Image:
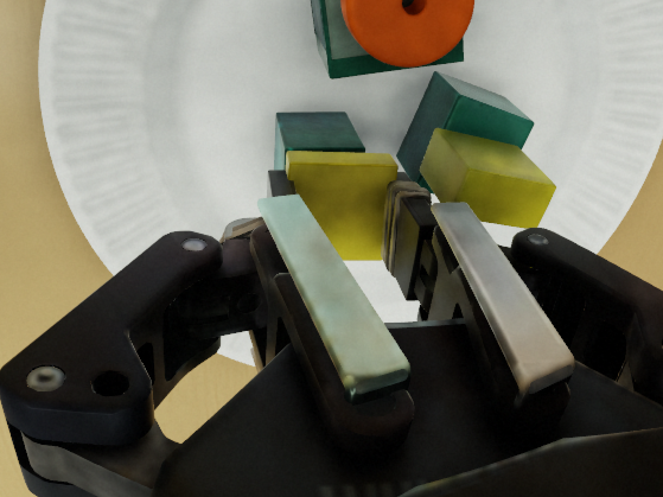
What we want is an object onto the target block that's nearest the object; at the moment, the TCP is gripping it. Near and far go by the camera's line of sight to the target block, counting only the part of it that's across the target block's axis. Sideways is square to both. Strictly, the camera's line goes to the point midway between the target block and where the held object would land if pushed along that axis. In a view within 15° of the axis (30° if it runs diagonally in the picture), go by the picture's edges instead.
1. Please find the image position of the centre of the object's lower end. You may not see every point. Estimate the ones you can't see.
[334, 200]
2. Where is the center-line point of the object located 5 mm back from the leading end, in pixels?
[337, 207]
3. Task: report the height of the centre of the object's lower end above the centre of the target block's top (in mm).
3 mm
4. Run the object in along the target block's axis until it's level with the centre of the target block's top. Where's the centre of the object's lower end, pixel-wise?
[332, 195]
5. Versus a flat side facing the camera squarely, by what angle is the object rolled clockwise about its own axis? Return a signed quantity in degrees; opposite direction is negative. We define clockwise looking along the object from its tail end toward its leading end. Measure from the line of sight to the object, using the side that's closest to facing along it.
24
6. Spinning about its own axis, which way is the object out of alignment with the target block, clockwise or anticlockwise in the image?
It's out clockwise.
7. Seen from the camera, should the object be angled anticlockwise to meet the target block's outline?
Yes
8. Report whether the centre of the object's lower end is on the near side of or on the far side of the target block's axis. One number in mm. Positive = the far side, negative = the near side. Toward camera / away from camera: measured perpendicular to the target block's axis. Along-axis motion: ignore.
-1
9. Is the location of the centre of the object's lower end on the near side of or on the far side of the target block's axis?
near side
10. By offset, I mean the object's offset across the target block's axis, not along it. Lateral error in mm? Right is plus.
4 mm
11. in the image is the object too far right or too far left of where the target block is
too far right
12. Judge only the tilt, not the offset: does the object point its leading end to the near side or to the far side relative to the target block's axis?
far side
